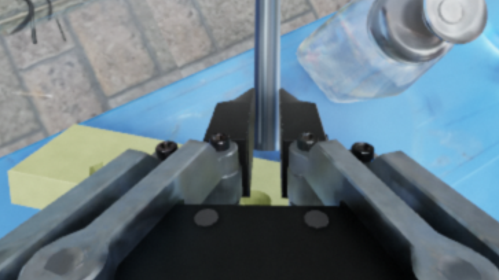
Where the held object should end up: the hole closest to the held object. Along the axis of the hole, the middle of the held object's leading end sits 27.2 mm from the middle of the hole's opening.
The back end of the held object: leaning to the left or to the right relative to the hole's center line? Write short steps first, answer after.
Leading end at (266, 149)
50 mm back along its center line: (267, 35)
If it were straight, that would be at (286, 36)
The difference has a component of 20.5 px to the left
At about 2.42 px/mm, that's 20.5 / 2.42 = 8.5 mm
Its back end leans asin(8.5 / 50) = 10° that way, so its leading end points to the right
Answer: left

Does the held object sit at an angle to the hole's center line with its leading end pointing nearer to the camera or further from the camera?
nearer

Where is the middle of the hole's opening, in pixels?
(256, 199)

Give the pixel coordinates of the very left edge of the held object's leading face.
(253, 148)

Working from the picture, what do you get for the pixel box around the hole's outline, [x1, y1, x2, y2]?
[241, 190, 271, 210]

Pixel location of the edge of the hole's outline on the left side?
(242, 196)

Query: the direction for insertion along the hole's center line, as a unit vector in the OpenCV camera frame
[-0.14, 0.93, 0.34]

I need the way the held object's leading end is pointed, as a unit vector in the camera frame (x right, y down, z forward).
[-0.01, 1.00, -0.05]

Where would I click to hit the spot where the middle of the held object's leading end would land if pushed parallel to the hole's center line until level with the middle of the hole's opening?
(257, 199)

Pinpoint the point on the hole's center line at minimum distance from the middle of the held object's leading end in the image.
(265, 148)
